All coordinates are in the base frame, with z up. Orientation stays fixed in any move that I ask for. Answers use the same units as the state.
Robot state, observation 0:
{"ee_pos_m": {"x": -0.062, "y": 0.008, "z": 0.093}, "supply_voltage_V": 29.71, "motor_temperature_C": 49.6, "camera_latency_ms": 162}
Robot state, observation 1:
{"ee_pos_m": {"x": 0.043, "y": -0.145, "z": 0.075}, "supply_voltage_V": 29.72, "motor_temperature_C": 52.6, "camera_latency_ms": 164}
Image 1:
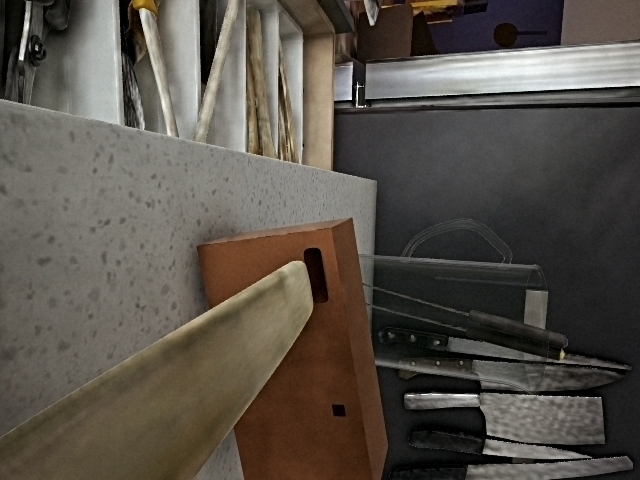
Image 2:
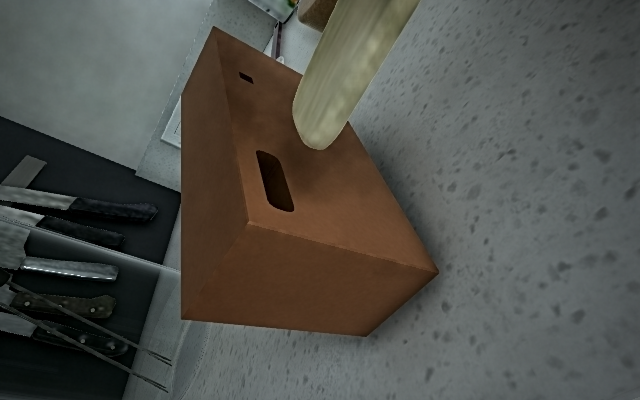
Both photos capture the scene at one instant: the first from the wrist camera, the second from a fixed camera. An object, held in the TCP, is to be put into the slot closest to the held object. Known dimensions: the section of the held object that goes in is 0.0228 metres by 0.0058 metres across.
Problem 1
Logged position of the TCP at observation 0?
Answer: {"x": -0.062, "y": 0.008, "z": 0.093}
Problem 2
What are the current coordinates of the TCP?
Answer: {"x": 0.043, "y": -0.145, "z": 0.075}
